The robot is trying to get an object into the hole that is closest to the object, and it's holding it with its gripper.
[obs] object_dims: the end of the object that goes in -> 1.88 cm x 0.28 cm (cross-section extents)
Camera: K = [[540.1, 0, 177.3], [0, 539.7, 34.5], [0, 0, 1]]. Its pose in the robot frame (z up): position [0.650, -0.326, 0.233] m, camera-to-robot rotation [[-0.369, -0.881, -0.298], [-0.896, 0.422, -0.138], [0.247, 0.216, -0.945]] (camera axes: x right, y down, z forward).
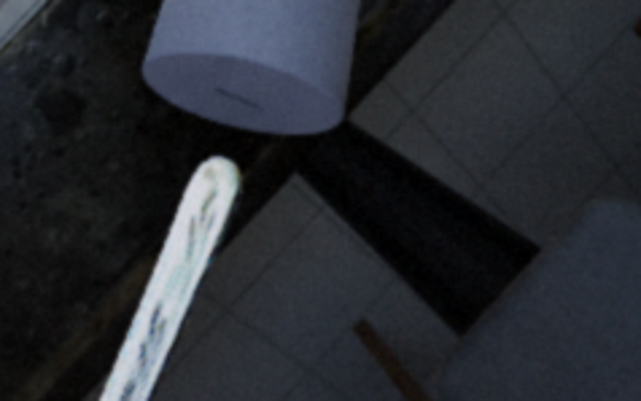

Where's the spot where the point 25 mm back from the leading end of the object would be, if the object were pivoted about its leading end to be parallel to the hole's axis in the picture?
(211, 238)
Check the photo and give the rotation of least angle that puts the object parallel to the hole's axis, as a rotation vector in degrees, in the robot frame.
[7, 0, 8]
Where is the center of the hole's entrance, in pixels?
(238, 98)
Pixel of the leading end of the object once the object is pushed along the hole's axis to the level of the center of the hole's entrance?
(242, 100)
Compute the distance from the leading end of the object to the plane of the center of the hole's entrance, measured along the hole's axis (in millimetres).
21
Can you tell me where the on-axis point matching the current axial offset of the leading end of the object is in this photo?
(224, 158)
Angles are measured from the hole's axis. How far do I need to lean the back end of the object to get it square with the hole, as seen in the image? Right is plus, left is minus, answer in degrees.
11°
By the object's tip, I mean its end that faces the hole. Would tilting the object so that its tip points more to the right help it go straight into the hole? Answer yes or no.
no
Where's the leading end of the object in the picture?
(229, 159)
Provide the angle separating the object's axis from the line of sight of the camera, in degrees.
77
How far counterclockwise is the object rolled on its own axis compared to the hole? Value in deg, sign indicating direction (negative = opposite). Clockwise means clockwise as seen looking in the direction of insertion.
-5
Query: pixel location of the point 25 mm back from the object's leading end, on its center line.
(197, 232)
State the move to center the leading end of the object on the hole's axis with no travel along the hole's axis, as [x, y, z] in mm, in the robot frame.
[1.1, 1.1, -0.2]
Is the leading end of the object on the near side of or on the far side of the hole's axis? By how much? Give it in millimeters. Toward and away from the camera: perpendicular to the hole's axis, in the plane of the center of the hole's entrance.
Unclear from this view: probably between 5 mm to the near side and 7 mm to the far side. I'd look again from closer, or from another side.
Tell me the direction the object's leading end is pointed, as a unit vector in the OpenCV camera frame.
[0.43, -0.82, 0.38]
